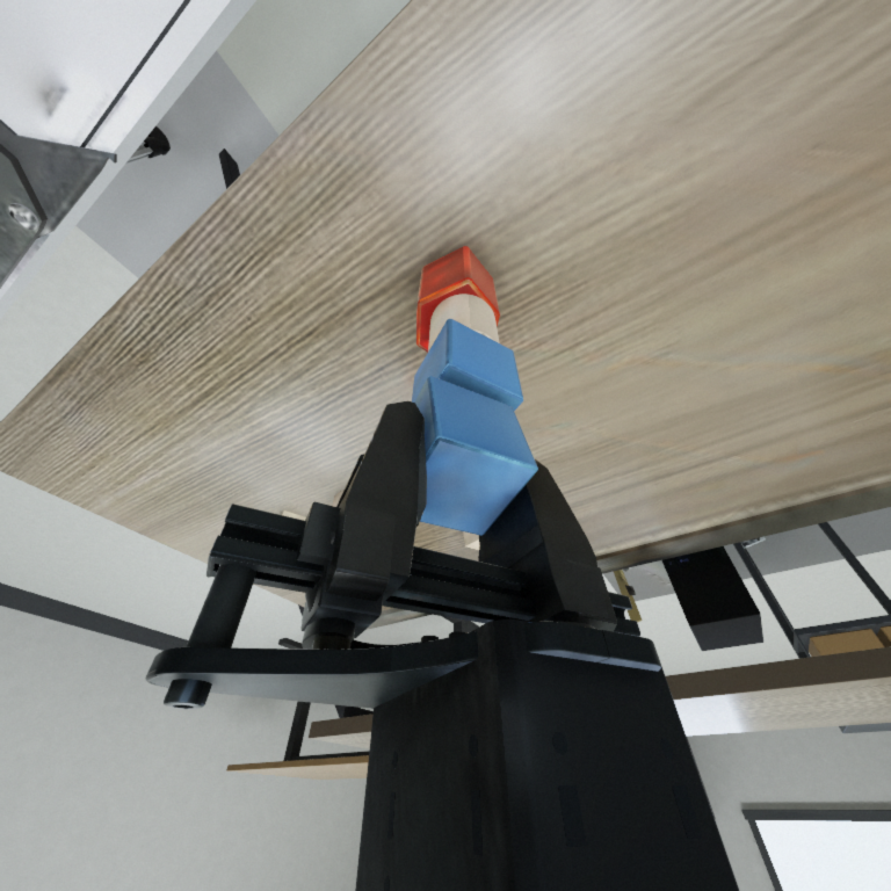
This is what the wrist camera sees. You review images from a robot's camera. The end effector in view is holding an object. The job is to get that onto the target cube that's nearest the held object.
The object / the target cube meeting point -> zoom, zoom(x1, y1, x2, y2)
zoom(310, 290, 580, 560)
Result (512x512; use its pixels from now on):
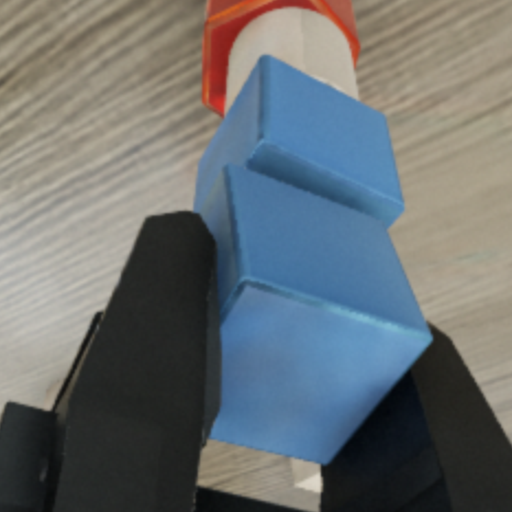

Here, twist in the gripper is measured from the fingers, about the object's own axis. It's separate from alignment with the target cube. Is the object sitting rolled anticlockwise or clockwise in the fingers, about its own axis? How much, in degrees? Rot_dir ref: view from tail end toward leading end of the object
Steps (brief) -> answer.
Across its leading end, its midline runs from (186, 232) to (341, 285)
Square in the fingers, that would run from (186, 232) to (341, 285)
So it's rolled about 0°
Answer: 0 degrees

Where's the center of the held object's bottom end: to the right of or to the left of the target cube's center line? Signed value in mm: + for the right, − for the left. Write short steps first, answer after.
Leading end at (267, 260), target cube at (293, 235)
Gap along the axis ≈ 5.8 mm
Pushed straight on, it lands at (267, 237)
Its miss has a component of 25.7 px to the left
Scale that way ≈ 5.68 px/mm
Offset = 25.7 / 5.68 = 4.5 mm
Answer: -4.5

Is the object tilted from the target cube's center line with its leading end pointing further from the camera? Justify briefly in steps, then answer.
Leading end at (267, 260)
20 mm back along its center line: (283, 341)
If it were straight, that would be at (267, 349)
The difference has a component of 7.4 px nearer to the camera
At about 4.31 px/mm, that's 7.4 / 4.31 = 1.7 mm
Its tail end leans asin(1.7 / 20) = 5° that way, so its leading end points further from the camera
Answer: yes

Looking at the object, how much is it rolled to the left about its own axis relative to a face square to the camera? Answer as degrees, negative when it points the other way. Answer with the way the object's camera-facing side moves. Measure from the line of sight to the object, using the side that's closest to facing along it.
-36

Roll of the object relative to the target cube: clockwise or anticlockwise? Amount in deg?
anticlockwise, 1 degree

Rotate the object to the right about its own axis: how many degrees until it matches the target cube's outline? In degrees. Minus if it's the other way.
1

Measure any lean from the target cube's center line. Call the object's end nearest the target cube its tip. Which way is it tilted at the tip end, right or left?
left

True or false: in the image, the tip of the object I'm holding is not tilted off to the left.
False

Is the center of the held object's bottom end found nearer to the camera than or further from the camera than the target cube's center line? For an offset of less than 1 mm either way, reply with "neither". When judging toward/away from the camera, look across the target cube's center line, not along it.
neither

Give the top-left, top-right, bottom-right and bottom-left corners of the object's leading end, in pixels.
(225, 157), (387, 220), (300, 342), (152, 298)

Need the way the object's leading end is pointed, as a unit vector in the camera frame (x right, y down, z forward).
[-0.11, -0.64, 0.76]
